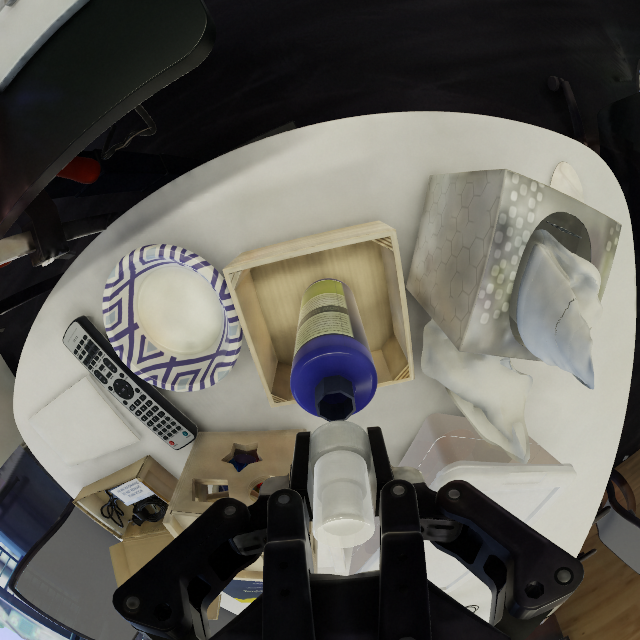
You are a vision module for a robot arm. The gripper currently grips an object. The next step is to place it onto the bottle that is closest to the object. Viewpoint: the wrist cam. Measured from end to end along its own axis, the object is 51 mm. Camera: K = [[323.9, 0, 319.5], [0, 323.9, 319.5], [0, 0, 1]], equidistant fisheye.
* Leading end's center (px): (339, 443)
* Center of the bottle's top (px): (335, 407)
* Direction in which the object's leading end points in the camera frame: [0.01, -0.32, 0.95]
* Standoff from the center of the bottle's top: 24.3 mm
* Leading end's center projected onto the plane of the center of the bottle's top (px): (336, 411)

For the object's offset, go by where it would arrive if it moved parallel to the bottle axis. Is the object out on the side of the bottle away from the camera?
Yes

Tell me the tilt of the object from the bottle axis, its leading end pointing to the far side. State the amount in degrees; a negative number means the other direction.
+4

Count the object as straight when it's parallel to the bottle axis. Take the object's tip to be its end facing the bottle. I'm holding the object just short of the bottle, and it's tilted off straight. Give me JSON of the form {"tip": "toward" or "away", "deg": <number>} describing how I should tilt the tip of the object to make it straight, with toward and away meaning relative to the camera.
{"tip": "toward", "deg": 4}
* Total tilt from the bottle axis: 4 degrees
